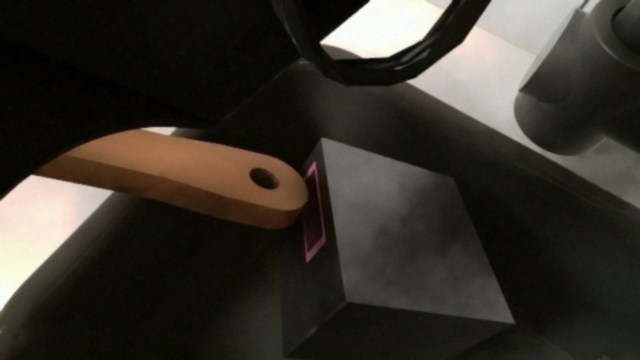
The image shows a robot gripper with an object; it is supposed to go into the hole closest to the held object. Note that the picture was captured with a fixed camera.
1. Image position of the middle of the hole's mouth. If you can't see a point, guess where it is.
(311, 209)
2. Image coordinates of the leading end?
(302, 197)
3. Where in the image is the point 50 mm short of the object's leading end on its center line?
(116, 156)
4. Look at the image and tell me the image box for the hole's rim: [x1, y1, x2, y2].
[301, 168, 323, 253]
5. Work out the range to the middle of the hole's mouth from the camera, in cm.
11.7 cm
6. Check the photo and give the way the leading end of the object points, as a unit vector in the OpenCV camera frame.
[0.86, 0.22, 0.46]
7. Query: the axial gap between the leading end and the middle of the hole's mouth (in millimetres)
2 mm
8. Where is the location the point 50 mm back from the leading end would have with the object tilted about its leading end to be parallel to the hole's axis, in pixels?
(117, 153)
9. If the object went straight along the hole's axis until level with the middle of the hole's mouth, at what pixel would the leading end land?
(307, 199)
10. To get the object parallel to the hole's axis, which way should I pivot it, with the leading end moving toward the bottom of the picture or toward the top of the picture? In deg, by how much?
down, 1°
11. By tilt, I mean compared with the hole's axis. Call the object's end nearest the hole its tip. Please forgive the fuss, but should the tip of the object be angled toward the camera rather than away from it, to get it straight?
Yes
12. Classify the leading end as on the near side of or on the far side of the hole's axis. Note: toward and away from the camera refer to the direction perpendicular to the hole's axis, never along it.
far side
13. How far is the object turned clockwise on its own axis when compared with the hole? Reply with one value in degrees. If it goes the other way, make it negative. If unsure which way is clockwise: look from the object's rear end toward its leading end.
-8
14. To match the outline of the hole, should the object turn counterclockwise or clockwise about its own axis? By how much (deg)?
clockwise, 8°
